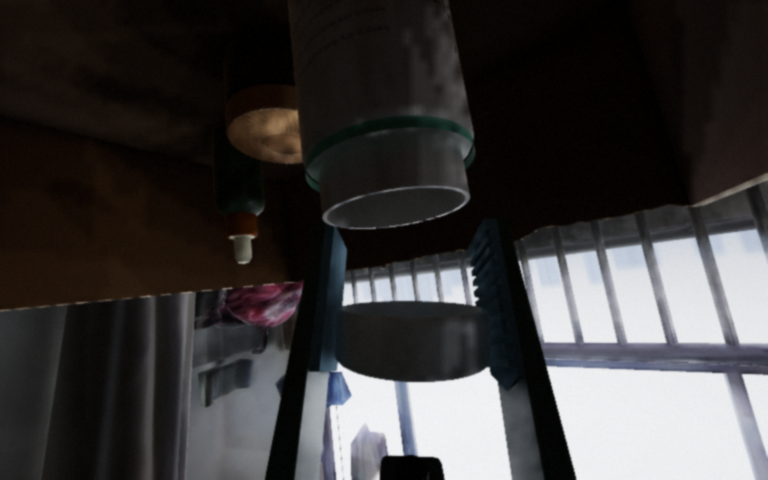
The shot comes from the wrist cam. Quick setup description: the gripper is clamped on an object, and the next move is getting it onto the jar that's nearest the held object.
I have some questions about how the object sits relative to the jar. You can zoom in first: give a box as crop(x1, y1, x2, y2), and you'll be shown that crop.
crop(270, 140, 520, 390)
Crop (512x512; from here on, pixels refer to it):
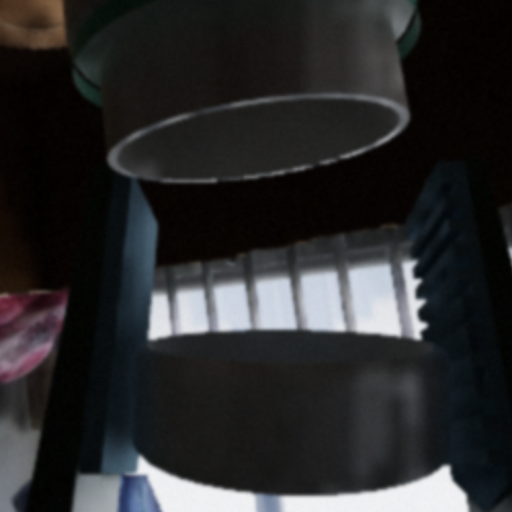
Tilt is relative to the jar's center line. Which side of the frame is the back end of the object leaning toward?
Left
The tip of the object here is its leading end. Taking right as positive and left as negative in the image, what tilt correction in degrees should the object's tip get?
-7.5°
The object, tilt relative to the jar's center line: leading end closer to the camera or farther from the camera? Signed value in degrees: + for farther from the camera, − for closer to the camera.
-0.4
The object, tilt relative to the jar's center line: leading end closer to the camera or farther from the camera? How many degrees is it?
0.4° closer
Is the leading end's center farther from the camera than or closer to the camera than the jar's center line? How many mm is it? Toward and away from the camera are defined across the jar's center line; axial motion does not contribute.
16.5 mm farther
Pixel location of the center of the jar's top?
[257, 148]
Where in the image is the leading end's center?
[287, 342]
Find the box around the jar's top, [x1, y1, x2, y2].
[107, 93, 409, 182]
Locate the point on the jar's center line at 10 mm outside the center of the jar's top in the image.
[267, 215]
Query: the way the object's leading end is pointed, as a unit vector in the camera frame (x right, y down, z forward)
[0.00, -0.99, 0.13]
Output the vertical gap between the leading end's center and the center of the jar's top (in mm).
29.5
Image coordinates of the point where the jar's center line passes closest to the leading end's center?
[287, 354]
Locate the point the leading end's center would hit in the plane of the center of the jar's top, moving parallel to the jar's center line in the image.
[262, 170]
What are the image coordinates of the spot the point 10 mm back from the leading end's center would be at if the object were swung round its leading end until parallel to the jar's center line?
[295, 404]
